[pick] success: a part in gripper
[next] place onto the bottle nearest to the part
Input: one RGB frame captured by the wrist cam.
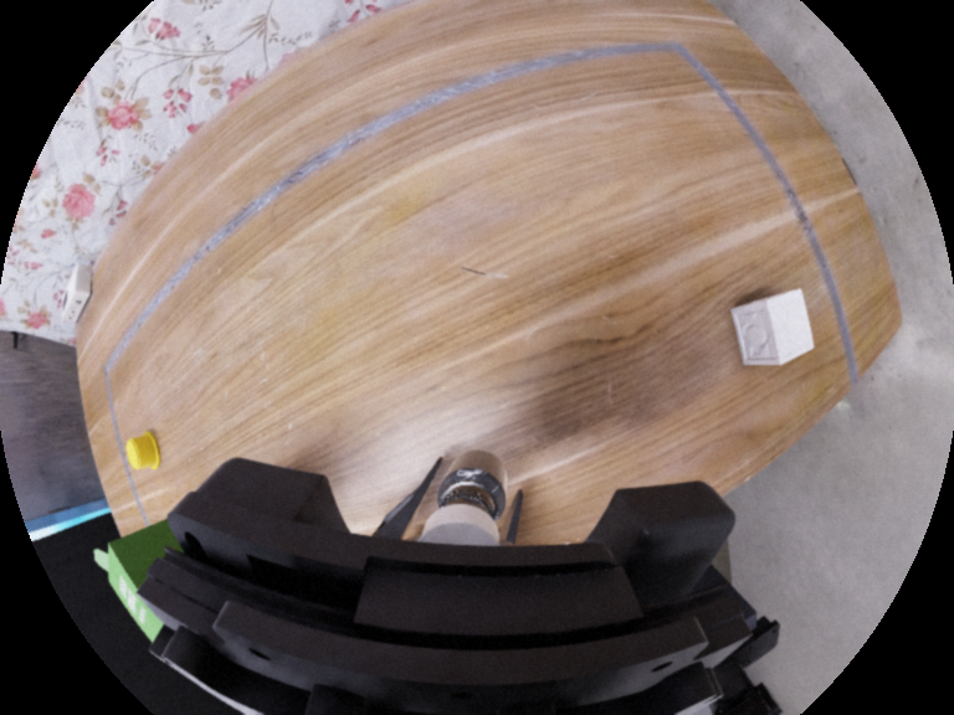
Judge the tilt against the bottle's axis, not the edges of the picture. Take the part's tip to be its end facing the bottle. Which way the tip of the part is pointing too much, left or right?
It points too much to the left.

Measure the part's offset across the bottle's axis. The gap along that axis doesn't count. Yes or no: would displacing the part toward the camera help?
No

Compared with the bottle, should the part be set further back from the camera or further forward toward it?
Further back

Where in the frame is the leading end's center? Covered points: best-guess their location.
(461, 536)

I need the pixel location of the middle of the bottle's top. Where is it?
(465, 519)

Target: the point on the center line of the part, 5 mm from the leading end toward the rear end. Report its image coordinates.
(460, 541)

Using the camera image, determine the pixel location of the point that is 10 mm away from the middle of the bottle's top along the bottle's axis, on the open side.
(462, 527)

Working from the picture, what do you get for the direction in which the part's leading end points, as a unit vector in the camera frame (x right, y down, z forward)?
[0.01, 0.00, 1.00]

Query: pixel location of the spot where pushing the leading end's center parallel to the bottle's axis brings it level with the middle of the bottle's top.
(468, 511)

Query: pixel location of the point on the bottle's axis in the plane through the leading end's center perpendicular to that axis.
(456, 545)

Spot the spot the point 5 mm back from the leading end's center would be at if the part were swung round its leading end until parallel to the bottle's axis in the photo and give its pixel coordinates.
(459, 541)
